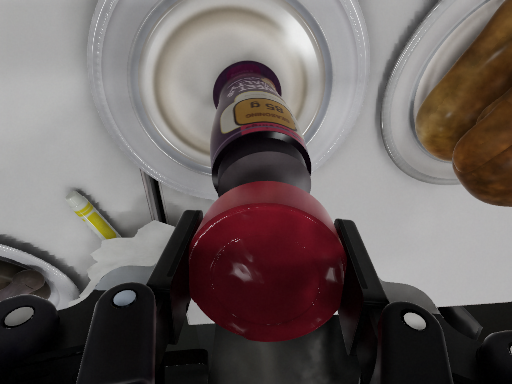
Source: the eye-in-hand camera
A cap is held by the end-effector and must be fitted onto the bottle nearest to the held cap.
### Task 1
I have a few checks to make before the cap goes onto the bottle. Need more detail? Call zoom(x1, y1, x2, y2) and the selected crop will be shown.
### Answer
zoom(120, 60, 370, 310)
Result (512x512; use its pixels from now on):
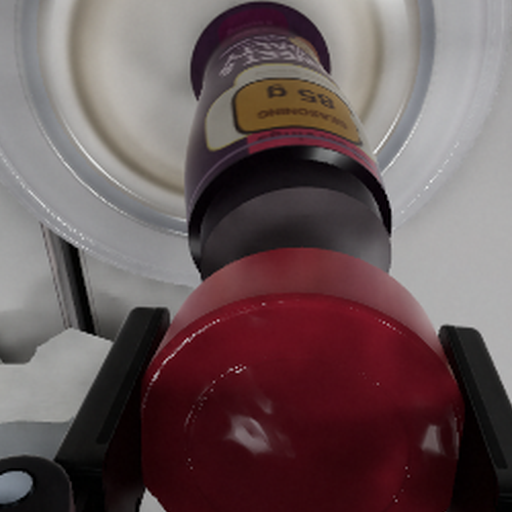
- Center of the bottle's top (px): (296, 269)
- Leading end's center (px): (301, 379)
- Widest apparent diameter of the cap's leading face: 281 px
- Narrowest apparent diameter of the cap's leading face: 245 px
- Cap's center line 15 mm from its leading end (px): (298, 430)
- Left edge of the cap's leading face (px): (165, 395)
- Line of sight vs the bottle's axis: 41 degrees
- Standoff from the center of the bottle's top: 32.3 mm
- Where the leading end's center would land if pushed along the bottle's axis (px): (282, 263)
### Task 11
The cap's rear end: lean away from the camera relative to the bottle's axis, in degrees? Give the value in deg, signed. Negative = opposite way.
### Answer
-21
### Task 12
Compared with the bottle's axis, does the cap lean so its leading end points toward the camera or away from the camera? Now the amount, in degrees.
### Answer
Away, 21 degrees
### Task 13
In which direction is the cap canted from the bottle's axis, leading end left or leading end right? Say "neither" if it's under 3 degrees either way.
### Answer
Right
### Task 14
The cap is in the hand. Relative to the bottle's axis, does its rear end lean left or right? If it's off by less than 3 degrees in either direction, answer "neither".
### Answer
Left
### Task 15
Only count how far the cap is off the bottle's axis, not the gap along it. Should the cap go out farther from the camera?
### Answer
Yes
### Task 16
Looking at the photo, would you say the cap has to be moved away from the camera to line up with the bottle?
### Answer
Yes
